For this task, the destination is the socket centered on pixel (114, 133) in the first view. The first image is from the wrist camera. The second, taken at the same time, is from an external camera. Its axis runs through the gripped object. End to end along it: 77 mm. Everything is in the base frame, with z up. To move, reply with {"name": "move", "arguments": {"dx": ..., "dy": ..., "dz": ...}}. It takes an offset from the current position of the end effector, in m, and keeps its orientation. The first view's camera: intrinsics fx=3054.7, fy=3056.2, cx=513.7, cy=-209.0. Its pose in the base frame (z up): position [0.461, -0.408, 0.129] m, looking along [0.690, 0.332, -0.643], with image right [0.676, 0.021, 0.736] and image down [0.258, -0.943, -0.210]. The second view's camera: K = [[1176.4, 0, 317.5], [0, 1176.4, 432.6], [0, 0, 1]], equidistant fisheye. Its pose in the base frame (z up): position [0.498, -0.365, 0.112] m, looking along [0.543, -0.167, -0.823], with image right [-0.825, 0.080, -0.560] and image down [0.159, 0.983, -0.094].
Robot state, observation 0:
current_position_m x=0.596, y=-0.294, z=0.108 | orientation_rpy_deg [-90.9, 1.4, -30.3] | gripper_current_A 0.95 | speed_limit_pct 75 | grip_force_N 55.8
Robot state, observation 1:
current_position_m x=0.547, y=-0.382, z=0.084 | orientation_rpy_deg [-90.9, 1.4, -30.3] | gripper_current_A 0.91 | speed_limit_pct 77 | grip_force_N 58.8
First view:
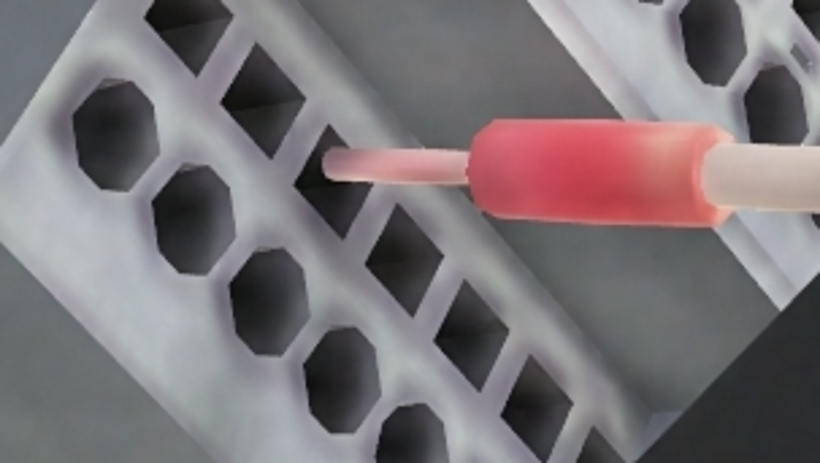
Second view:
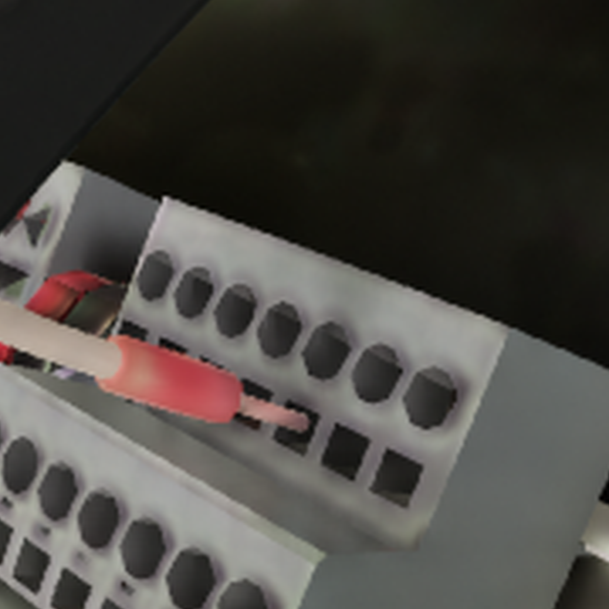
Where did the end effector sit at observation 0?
x=0.596, y=-0.294, z=0.108

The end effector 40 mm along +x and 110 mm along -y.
{"name": "move", "arguments": {"dx": 0.040, "dy": -0.110, "dz": 0.000}}

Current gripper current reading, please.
0.91 A

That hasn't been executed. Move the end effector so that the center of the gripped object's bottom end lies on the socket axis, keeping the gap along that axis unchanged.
{"name": "move", "arguments": {"dx": -0.010, "dy": 0.000, "dz": 0.000}}
